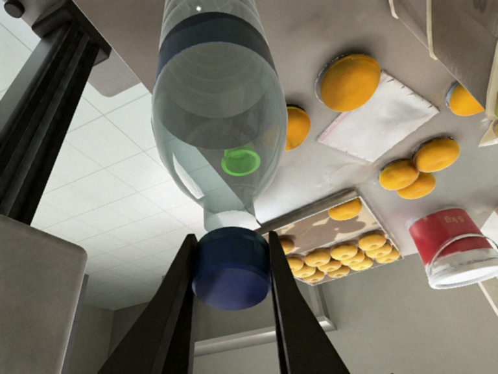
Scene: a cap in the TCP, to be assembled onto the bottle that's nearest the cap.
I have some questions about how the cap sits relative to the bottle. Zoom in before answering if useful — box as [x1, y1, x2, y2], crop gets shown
[120, 180, 280, 340]
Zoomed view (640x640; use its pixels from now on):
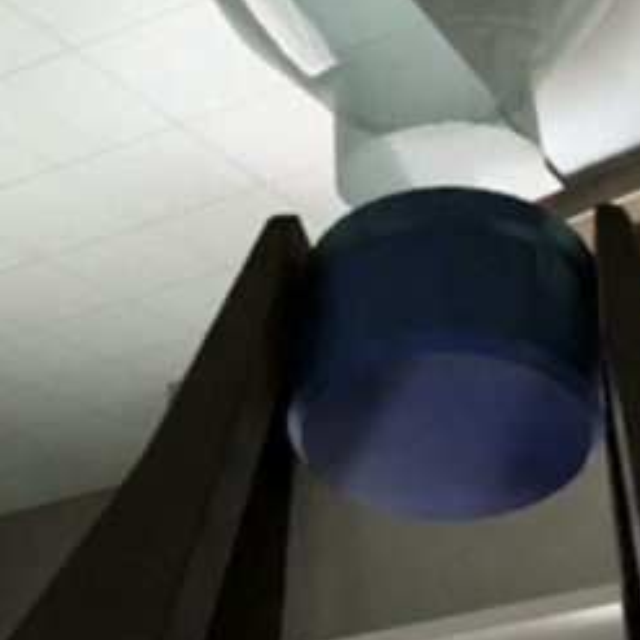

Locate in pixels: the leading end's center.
(452, 292)

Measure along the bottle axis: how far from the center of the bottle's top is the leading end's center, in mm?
13.5 mm

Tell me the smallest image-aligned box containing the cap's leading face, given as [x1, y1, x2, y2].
[302, 187, 600, 382]

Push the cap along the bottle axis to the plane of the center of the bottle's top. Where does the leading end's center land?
(443, 191)

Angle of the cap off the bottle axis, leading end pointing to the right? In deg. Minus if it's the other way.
+6

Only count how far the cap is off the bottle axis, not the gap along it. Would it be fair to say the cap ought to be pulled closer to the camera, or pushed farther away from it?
pulled

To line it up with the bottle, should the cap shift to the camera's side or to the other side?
the camera's side

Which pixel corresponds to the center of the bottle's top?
(441, 178)

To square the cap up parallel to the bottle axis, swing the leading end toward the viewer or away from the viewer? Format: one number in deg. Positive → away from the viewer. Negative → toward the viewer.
-17

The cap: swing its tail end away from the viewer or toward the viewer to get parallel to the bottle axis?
Away

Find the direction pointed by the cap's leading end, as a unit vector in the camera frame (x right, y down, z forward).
[-0.02, -0.60, 0.80]

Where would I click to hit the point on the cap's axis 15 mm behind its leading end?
(448, 401)

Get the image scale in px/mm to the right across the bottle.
8.1

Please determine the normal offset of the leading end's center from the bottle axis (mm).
3.5
